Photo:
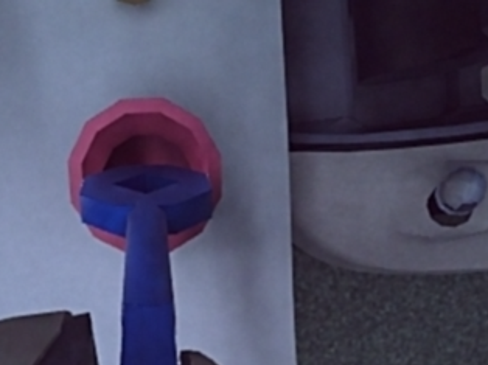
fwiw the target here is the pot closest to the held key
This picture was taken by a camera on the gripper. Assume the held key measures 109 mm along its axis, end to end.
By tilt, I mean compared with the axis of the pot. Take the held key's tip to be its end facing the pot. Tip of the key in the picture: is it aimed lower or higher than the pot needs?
higher
